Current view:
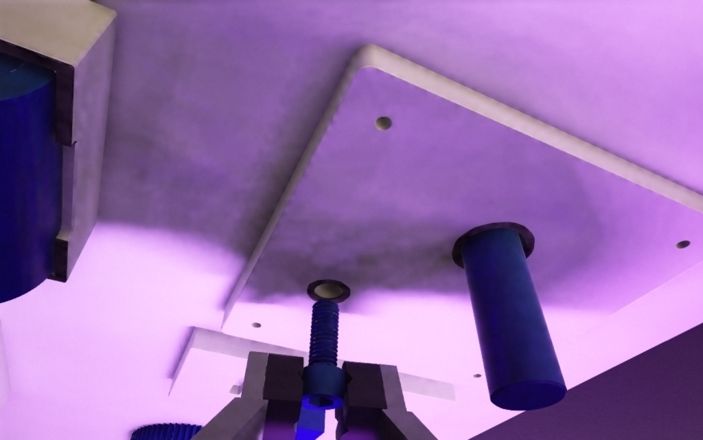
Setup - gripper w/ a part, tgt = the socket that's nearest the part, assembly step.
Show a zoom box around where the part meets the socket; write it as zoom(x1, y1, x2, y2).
zoom(260, 260, 440, 440)
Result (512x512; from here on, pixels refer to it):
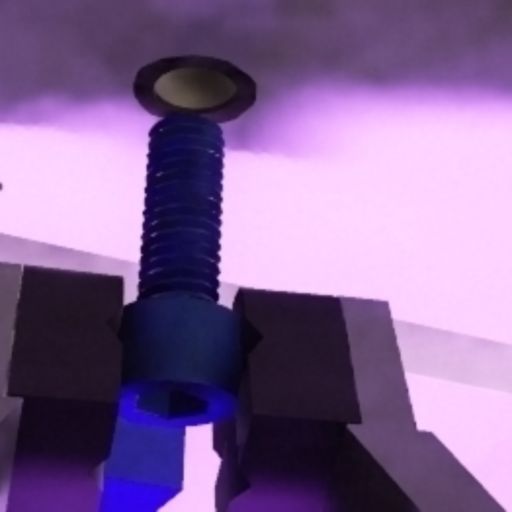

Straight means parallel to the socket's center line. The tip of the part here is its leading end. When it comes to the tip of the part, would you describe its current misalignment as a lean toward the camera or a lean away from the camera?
Toward

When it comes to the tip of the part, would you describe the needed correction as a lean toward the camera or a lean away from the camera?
Away

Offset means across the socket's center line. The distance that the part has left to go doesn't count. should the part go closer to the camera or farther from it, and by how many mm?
closer to the camera, 1.5 mm
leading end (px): (187, 134)
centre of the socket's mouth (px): (195, 91)
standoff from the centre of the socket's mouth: 4.3 mm
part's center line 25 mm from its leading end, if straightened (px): (175, 368)
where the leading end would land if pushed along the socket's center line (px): (188, 99)
